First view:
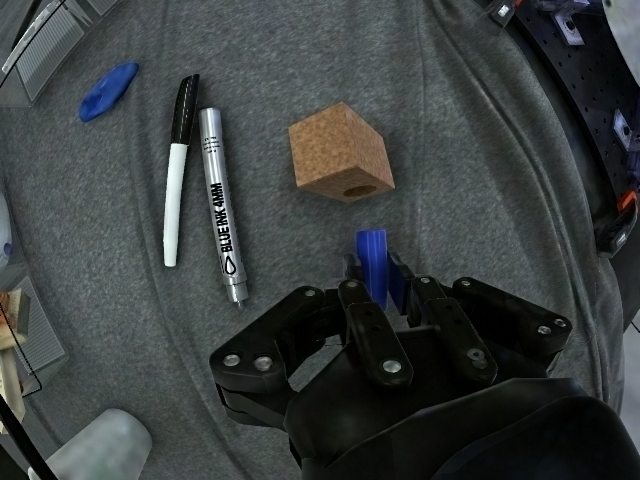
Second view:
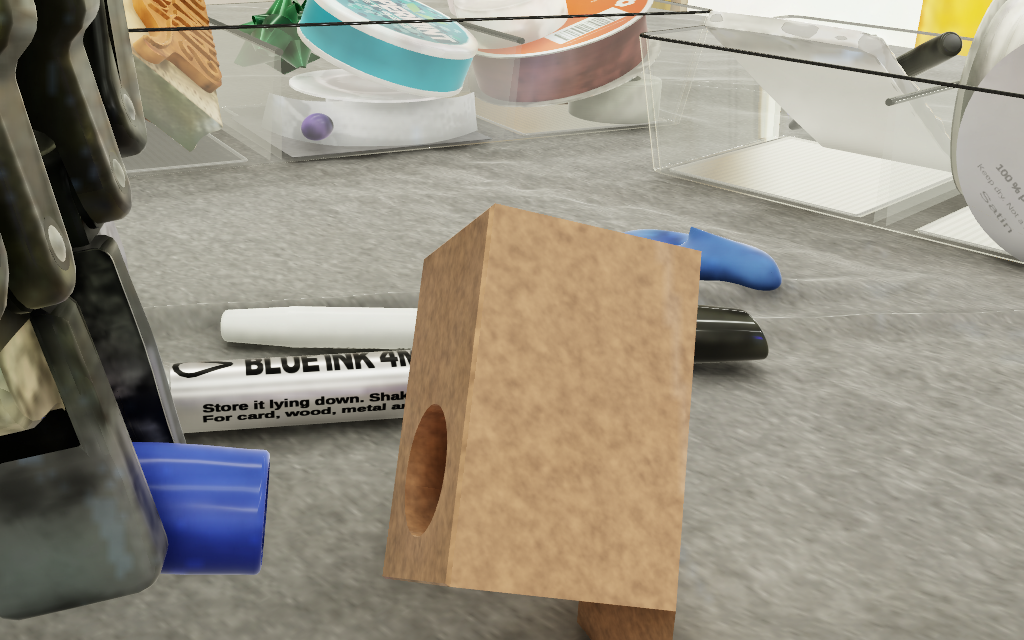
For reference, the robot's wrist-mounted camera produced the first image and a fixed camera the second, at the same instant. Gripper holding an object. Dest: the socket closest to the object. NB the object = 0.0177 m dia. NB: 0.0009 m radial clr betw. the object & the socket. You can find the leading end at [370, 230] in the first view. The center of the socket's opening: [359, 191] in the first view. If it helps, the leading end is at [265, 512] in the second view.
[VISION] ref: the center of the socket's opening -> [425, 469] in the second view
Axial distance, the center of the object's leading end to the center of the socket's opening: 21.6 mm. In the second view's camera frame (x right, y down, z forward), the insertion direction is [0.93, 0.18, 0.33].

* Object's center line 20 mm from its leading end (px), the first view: [372, 265]
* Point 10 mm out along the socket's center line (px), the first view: [363, 208]
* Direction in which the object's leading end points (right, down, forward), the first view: [-0.05, -1.00, -0.02]
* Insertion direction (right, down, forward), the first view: [-0.16, -0.98, 0.14]
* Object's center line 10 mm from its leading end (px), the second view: [191, 508]
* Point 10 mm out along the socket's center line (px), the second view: [358, 460]
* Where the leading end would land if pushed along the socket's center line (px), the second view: [413, 530]
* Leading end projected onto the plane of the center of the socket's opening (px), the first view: [363, 194]
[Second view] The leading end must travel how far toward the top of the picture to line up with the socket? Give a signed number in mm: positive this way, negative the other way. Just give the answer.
8.9
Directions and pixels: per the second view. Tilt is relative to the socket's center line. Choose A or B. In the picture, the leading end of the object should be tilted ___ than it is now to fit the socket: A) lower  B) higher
A
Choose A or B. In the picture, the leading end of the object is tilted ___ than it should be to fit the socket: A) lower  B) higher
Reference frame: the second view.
B
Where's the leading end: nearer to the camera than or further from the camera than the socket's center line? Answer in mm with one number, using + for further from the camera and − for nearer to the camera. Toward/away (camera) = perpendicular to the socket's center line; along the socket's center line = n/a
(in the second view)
1.2
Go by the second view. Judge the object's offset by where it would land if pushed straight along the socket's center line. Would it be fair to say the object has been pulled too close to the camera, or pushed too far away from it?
pushed
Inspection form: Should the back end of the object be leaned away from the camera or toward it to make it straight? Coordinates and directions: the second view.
The back end should be leaned 10° toward the camera.
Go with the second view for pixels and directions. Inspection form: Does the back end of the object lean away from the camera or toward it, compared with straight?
The back end leans 10° away from the camera.
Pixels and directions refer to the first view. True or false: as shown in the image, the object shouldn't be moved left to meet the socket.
False
